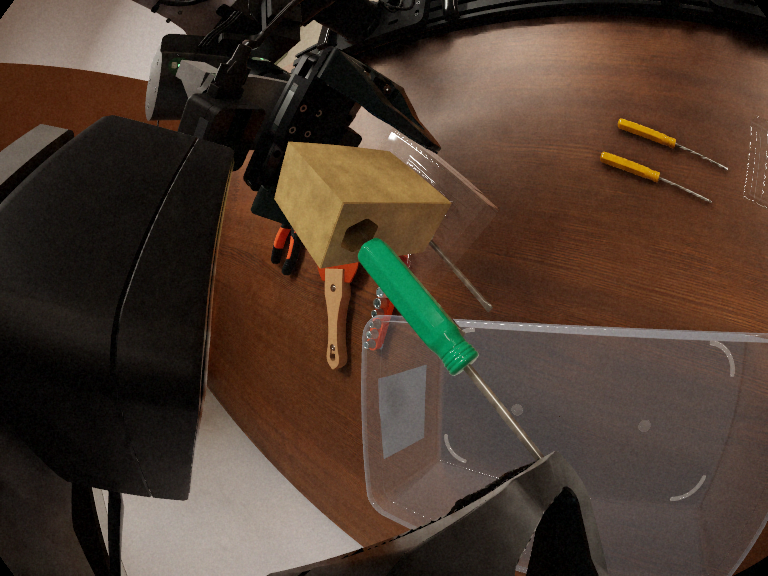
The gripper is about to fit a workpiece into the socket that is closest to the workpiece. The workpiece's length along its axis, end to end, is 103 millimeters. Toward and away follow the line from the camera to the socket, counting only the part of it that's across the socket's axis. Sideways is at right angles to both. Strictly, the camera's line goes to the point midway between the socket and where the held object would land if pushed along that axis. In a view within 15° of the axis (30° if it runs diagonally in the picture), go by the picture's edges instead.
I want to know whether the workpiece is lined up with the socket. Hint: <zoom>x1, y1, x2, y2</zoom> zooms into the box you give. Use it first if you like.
<zoom>300, 160, 470, 330</zoom>
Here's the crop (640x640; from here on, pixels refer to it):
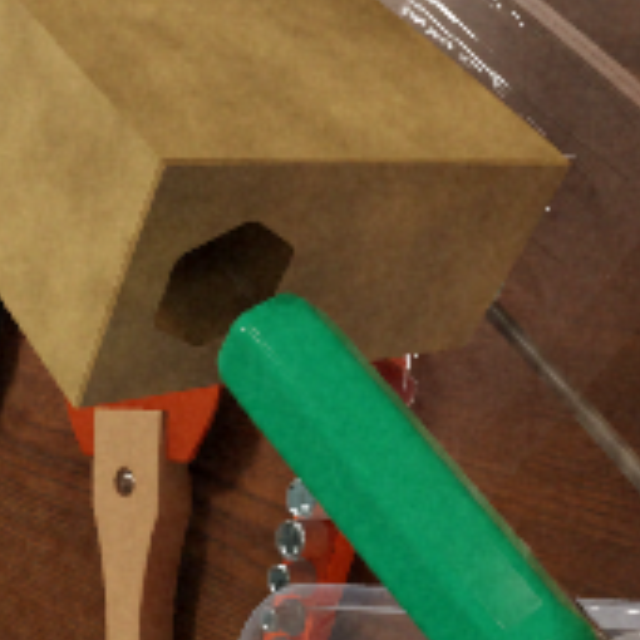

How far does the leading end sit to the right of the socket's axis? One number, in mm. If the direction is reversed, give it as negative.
-0.1

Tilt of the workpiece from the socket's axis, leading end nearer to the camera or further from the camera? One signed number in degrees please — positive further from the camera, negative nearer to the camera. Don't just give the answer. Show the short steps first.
If it were straight, the workpiece would be seen about 56° from end-on
It's seen about 57° from end-on
Its rear end leans 57 - 56 = 1° further from the camera, so its leading end points nearer to the camera
So: -1

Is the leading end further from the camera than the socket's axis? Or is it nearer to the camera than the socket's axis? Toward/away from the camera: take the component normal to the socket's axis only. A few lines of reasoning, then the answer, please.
Leading end at (258, 327), socket at (224, 285)
Gap along the axis ≈ 7.6 mm
Pushed straight in, it lands at (217, 277)
Its miss has a component of 11.0 px nearer to the camera
Scale that way ≈ 6.15 px/mm
Offset = 11.0 / 6.15 = 1.8 mm
So: nearer

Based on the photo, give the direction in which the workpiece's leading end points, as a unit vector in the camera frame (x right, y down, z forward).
[-0.56, -0.71, 0.44]

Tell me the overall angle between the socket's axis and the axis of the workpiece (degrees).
1
